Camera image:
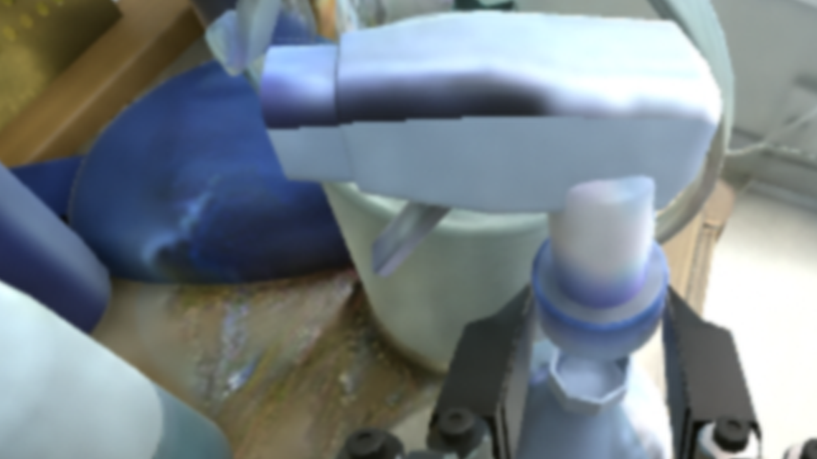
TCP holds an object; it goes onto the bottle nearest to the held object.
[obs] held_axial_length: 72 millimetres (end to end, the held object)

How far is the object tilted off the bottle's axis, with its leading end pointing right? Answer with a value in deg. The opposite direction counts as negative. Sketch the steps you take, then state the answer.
Leading end at (599, 304)
50 mm back along its center line: (602, 159)
If it were straight, that would be at (636, 167)
The difference has a component of 35.1 px left
At about 5.56 px/mm, that's 35.1 / 5.56 = 6.3 mm
Its back end leans asin(6.3 / 50) = 7° that way, so its leading end points right
So: +7
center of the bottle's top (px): (592, 363)
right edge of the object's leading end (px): (661, 318)
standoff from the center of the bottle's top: 36.6 mm
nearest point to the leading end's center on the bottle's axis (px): (609, 306)
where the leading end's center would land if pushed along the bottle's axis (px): (583, 362)
